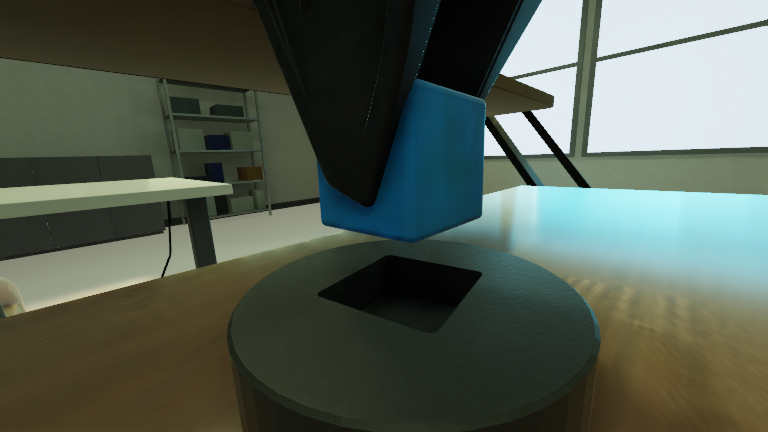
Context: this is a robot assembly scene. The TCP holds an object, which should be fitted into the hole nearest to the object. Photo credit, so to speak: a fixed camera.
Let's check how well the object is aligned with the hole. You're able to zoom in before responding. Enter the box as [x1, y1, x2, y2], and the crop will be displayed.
[170, 0, 600, 430]
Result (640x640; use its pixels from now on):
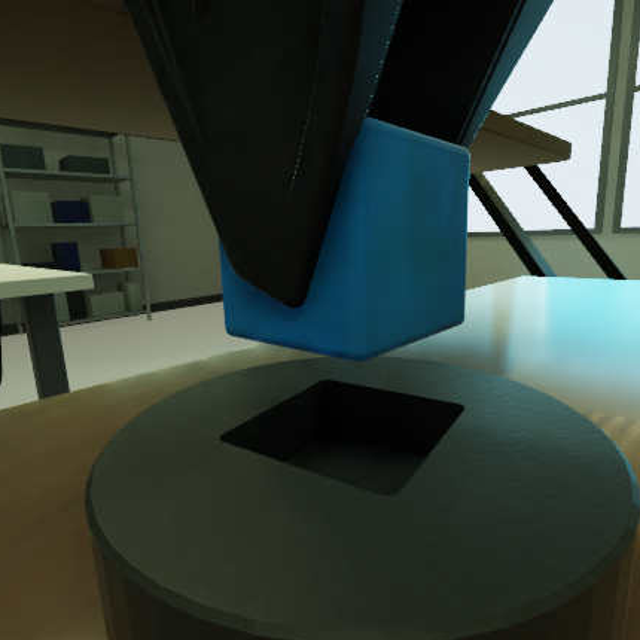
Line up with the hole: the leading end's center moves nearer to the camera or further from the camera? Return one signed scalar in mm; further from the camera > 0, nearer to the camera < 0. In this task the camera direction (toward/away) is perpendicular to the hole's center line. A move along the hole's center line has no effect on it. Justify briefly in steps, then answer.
Leading end at (346, 330), hole at (348, 421)
Gap along the axis ≈ 17.6 mm
Pushed straight in, it lands at (349, 428)
Its miss has a component of 7.7 px nearer to the camera
Scale that way ≈ 2.47 px/mm
Offset = 7.7 / 2.47 = 3.1 mm
Answer: +3.1
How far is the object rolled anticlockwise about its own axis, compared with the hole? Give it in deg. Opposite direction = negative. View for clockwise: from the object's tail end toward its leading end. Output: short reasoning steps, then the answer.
Across its leading end, its midline runs from (287, 321) to (424, 342)
Matched to the hole, that would run from (280, 323) to (430, 339)
So it's rolled about 9° clockwise
Answer: -9
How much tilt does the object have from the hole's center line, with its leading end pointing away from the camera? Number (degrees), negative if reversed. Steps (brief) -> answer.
If it were straight, the object would be seen about 77° from end-on
It's seen about 78° from end-on
Its tail end leans 78 - 77 = 1° further from the camera, so its leading end points nearer to the camera
Answer: -1
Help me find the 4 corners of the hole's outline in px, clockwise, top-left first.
(214, 438), (324, 378), (467, 405), (393, 499)
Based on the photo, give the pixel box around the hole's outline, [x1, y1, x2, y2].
[214, 378, 467, 499]
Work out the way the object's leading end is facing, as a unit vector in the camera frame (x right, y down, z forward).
[0.03, 0.98, 0.19]
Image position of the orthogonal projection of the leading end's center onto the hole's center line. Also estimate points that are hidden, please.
(346, 326)
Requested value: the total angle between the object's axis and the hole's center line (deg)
1
